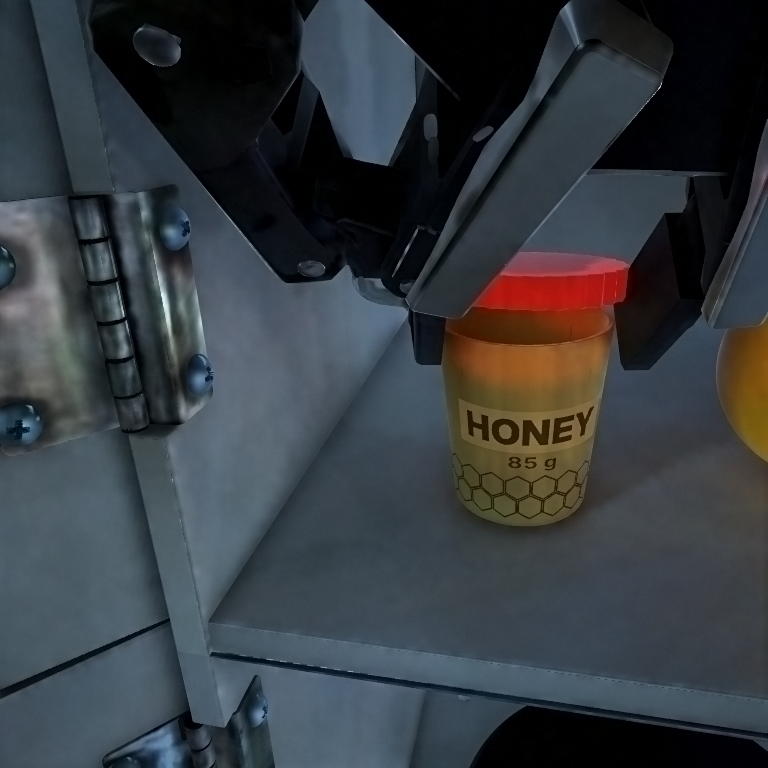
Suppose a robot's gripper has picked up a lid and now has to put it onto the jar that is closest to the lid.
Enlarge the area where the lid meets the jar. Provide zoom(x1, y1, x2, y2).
zoom(438, 130, 768, 460)
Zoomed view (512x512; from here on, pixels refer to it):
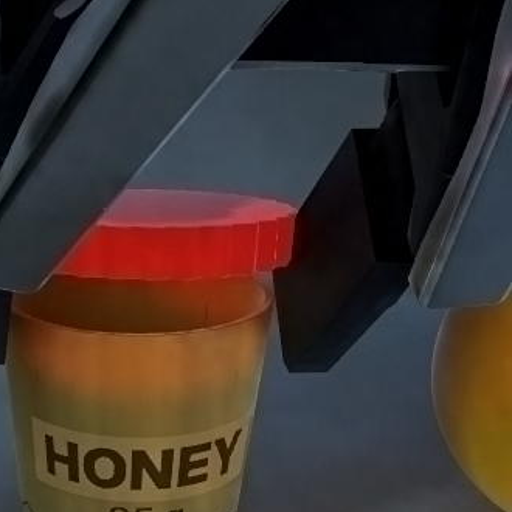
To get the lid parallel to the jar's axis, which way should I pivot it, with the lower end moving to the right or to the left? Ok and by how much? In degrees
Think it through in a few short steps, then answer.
Lower end at [136, 251]
10 mm back along its center line: [139, 191]
If it were straight, that would be at [138, 192]
The difference has a component of 1.3 px to the right
At about 6.21 px/mm, that's 1.3 / 6.21 = 0.2 mm
Its rear end leans asin(0.2 / 10) = 1° that way, so its lower end points to the left
Final answer: right, 1°
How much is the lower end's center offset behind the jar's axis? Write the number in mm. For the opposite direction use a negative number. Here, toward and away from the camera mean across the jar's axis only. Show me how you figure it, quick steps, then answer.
Lower end at [136, 251], jar at [133, 289]
Gap along the axis ≈ 5.7 mm
Pushed straight on, it lands at [135, 284]
Its miss has a component of 5.1 px away from the viewer
Scale that way ≈ 1.79 px/mm
Offset = 5.1 / 1.79 = 2.8 mm
Final answer: 2.8
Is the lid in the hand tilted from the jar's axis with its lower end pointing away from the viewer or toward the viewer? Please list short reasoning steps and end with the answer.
Lower end at [136, 251]
10 mm back along its center line: [139, 191]
If it were straight, that would be at [138, 192]
The difference has a component of 1.4 px away from the viewer
At about 1.34 px/mm, that's 1.4 / 1.34 = 1.0 mm
Its rear end leans asin(1.0 / 10) = 6° that way, so its lower end points toward the viewer
Final answer: toward
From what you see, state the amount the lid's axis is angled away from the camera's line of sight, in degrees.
80°
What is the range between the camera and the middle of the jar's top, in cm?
17.8 cm
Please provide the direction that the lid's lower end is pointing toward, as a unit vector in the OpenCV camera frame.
[0.01, 0.95, 0.30]
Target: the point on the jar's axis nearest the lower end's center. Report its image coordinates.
[134, 256]
